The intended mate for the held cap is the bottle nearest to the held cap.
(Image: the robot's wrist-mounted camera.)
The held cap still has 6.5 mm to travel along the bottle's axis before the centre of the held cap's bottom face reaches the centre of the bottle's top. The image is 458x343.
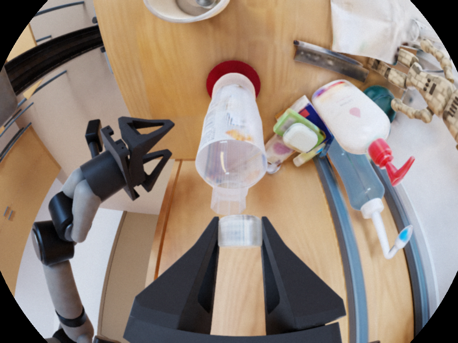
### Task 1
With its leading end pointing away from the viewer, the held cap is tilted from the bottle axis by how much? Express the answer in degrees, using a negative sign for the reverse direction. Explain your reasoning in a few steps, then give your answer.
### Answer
Leading end at [240, 219]
10 mm back along its center line: [240, 233]
If it were straight, that would be at [240, 233]
The difference has a component of 1.0 px away from the viewer
At about 0.51 px/mm, that's 1.0 / 0.51 = 2.0 mm
Its back end leans asin(2.0 / 10) = 12° that way, so its leading end points toward the viewer
=> -12
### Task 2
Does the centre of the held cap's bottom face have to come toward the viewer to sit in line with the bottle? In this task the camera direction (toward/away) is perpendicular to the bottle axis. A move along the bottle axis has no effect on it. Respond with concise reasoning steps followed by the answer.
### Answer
Leading end at [240, 219], bottle at [228, 208]
Gap along the axis ≈ 6.5 mm
Pushed straight on, it lands at [240, 210]
Its miss has a component of 2.2 px away from the viewer
Scale that way ≈ 0.67 px/mm
Offset = 2.2 / 0.67 = 3.3 mm
=> Yes
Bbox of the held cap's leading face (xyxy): [220, 214, 260, 223]
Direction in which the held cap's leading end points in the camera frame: [0.01, -0.87, 0.50]
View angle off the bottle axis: 62 degrees
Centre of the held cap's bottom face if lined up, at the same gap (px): [227, 217]
